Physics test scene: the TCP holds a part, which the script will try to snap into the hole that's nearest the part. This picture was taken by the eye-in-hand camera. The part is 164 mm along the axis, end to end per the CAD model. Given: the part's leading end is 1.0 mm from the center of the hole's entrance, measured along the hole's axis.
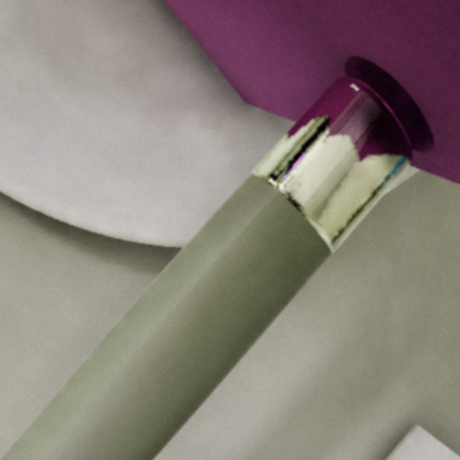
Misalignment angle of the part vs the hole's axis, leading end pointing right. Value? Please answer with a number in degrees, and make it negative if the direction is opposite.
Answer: 1
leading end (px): [380, 116]
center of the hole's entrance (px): [389, 106]
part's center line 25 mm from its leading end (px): [247, 263]
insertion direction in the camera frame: [0.66, -0.74, 0.12]
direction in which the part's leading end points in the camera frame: [0.67, -0.74, 0.10]
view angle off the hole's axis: 68 degrees
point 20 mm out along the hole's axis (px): [284, 227]
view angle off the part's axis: 70 degrees
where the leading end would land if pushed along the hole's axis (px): [385, 110]
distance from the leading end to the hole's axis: 1.8 mm
